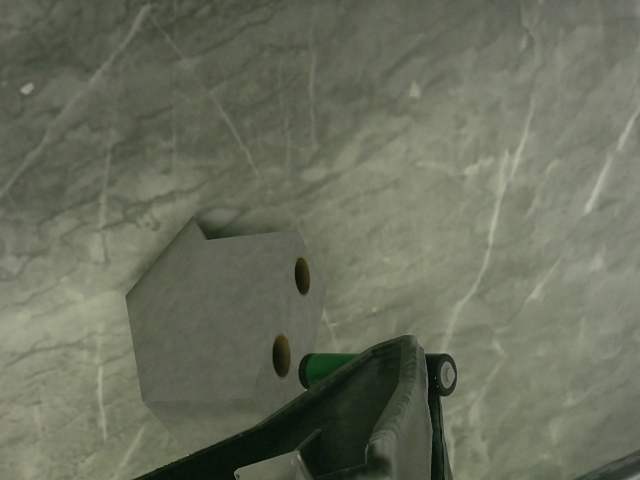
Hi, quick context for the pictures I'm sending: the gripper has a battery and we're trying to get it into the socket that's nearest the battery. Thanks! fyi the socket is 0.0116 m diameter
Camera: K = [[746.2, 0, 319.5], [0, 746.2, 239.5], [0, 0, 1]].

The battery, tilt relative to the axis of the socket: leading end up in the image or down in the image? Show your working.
Leading end at x=308, y=371
30 mm back along its center line: x=400, y=373
If it were straight, that would be at x=415, y=367
The difference has a component of 5.5 px down in the image
At about 4.01 px/mm, that's 5.5 / 4.01 = 1.4 mm
Its tail end leans asin(1.4 / 30) = 3° that way, so its leading end points up in the image
Answer: Up

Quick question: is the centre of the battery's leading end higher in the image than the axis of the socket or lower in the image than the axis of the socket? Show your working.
Leading end at x=308, y=371, socket at x=281, y=356
Gap along the axis ≈ 9.0 mm
Pushed straight in, it lands at x=278, y=372
Its miss has a component of 16.4 px down in the image
Scale that way ≈ 3.62 px/mm
Offset = 16.4 / 3.62 = 4.5 mm
Answer: Lower

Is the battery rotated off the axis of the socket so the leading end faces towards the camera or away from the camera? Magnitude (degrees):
17° away
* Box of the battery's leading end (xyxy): [296, 352, 320, 390]
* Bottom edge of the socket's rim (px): x=282, y=377
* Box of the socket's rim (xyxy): [272, 335, 290, 377]
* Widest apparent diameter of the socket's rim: 42 px
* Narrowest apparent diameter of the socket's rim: 17 px
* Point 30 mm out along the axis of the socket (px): x=383, y=351
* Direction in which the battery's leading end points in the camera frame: [-0.77, 0.09, 0.63]
